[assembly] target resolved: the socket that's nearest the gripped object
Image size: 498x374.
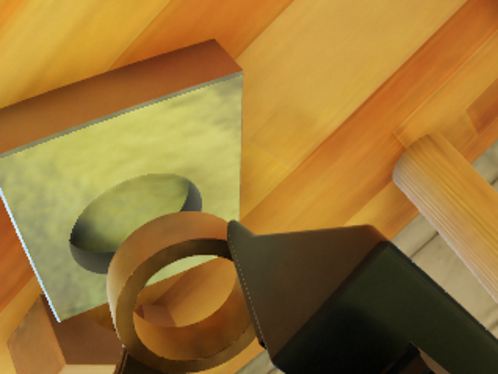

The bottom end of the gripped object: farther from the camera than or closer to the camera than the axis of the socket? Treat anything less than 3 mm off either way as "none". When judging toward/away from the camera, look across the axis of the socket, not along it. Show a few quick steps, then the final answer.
Leading end at (181, 279), socket at (137, 227)
Gap along the axis ≈ 22.2 mm
Pushed straight in, it lands at (148, 220)
Its miss has a component of 0.8 px closer to the camera
Scale that way ≈ 2.13 px/mm
Offset = 0.8 / 2.13 = 0.4 mm
Answer: none

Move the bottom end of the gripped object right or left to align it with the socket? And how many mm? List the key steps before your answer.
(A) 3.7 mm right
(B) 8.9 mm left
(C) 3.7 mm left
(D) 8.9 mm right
Leading end at (181, 279), socket at (137, 227)
Gap along the axis ≈ 22.2 mm
Pushed straight in, it lands at (148, 220)
Its miss has a component of 13.0 px right
Scale that way ≈ 3.52 px/mm
Offset = 13.0 / 3.52 = 3.7 mm
Answer: C

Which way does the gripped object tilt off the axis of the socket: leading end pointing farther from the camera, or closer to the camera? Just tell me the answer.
farther

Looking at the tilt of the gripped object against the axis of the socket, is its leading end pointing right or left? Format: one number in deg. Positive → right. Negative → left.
2
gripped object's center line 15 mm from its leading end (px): (195, 310)
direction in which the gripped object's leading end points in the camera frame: [-0.27, -0.41, 0.87]
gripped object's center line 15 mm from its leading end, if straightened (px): (206, 324)
